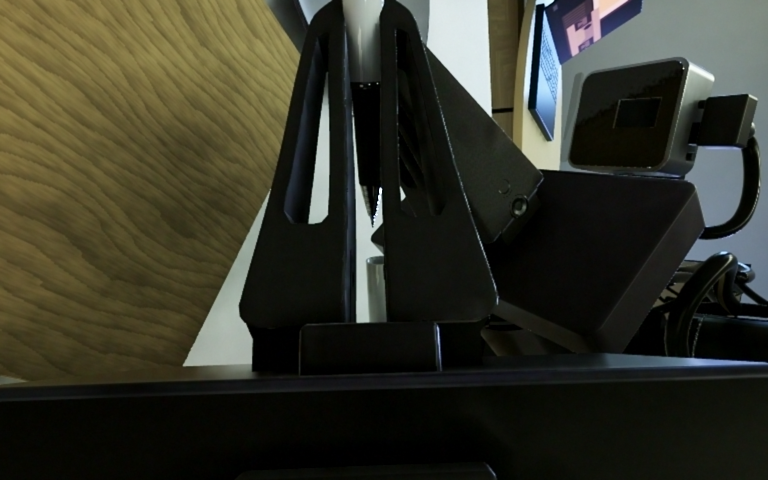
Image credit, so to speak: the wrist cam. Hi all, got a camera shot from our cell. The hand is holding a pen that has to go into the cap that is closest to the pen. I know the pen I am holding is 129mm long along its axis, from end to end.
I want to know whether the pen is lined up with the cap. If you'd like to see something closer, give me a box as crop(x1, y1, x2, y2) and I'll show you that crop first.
crop(280, 120, 530, 370)
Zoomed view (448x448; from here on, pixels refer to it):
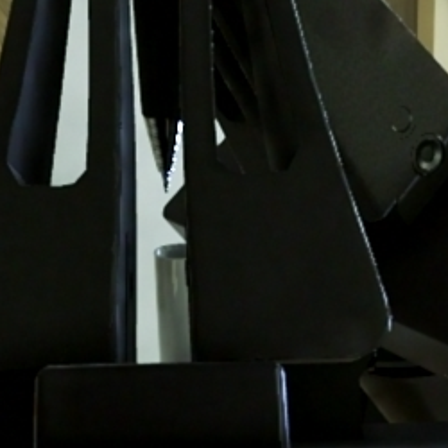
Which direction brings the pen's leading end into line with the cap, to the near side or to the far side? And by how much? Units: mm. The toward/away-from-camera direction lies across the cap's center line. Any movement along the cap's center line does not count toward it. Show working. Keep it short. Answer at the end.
Leading end at (166, 193), cap at (180, 251)
Gap along the axis ≈ 12.2 mm
Pushed straight in, it lands at (169, 268)
Its miss has a component of 17.0 px to the near side
Scale that way ≈ 2.01 px/mm
Offset = 17.0 / 2.01 = 8.5 mm
So: 8.5 mm to the far side
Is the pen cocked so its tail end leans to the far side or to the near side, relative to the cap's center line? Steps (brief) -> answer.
If it were straight, the pen would be seen about 76° from end-on
It's seen about 67° from end-on
Its tail end leans 76 - 67 = 9° to the near side, so its leading end points to the far side
So: Near side
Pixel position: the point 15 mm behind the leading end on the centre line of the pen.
(162, 97)
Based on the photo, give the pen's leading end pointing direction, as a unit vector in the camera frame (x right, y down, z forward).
[0.03, 0.91, 0.42]
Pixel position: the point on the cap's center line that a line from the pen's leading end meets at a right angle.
(177, 180)
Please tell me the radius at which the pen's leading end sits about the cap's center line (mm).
8.7
